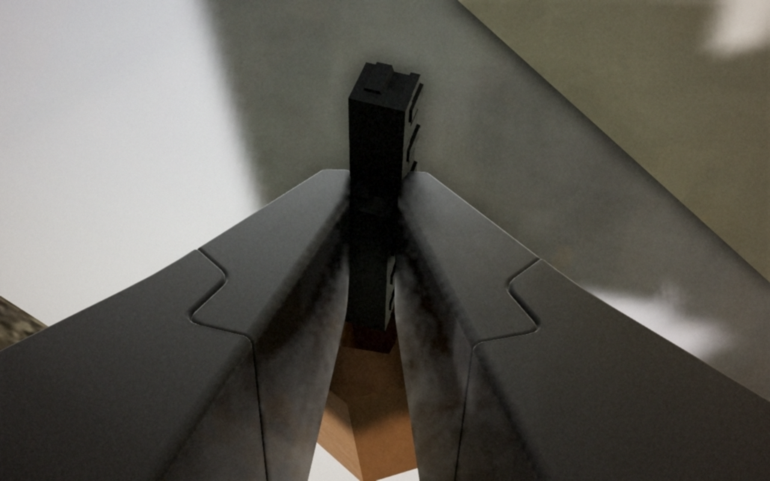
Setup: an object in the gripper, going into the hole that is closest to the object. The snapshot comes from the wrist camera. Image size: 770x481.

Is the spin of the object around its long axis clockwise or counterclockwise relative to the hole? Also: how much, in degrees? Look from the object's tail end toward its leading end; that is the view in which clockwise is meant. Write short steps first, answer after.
Across its leading end, its midline runs from (348, 304) to (391, 316)
Matched to the hole, that would run from (348, 305) to (391, 314)
So it's rolled about 4° clockwise
So: 4° clockwise
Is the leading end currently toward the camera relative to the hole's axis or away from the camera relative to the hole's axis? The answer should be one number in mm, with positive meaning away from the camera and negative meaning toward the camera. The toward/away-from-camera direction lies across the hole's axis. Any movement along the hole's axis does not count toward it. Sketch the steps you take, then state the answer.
Leading end at (369, 310), hole at (369, 329)
Gap along the axis ≈ 1.8 mm
Pushed straight in, it lands at (370, 317)
Its miss has a component of 11.8 px away from the camera
Scale that way ≈ 5.1 px/mm
Offset = 11.8 / 5.1 = 2.3 mm
So: 2.3
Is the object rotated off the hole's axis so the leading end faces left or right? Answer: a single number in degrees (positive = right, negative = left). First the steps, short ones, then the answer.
Leading end at (369, 310)
30 mm back along its center line: (371, 182)
If it were straight, that would be at (348, 167)
The difference has a component of 20.1 px right
At about 7.83 px/mm, that's 20.1 / 7.83 = 2.6 mm
Its tail end leans asin(2.6 / 30) = 5° that way, so its leading end points left
So: -5
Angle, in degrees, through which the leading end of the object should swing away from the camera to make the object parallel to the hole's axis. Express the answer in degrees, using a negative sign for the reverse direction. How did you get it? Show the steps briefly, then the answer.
If it were straight, the object would be seen about 38° from end-on
It's seen about 32° from end-on
Its tail end leans 38 - 32 = 6° toward the camera, so its leading end points away from the camera
So: -6
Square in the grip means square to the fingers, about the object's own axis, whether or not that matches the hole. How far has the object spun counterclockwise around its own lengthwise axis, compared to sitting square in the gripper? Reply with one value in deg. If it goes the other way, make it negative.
-16
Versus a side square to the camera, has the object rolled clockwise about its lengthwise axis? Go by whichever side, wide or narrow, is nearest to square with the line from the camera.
yes
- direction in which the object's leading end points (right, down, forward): [-0.02, 0.61, 0.79]
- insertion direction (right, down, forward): [0.08, 0.68, 0.73]
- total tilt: 8°
